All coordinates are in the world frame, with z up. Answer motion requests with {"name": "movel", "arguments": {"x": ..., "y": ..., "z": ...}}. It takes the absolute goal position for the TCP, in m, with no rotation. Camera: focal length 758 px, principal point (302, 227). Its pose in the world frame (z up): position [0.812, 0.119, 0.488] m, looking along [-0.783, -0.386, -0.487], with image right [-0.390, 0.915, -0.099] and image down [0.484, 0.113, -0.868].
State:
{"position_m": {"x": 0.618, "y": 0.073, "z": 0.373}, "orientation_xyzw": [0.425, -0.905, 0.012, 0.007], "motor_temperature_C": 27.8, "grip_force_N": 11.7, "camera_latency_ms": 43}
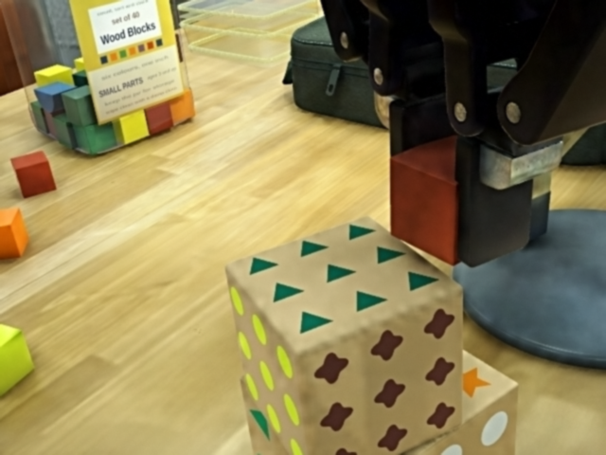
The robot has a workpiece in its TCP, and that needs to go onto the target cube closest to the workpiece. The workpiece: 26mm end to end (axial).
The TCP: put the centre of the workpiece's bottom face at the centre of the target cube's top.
{"name": "movel", "arguments": {"x": 0.636, "y": 0.043, "z": 0.366}}
